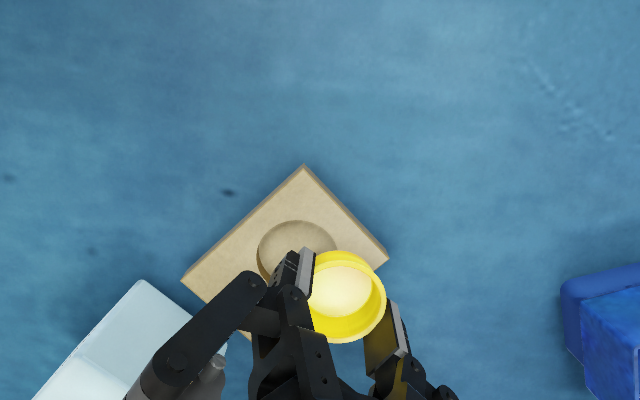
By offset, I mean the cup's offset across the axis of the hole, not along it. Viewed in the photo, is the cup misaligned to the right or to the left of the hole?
Right
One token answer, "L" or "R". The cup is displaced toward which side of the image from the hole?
R
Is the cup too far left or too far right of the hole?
right
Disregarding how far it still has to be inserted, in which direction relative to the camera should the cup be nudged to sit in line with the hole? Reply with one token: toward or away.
toward
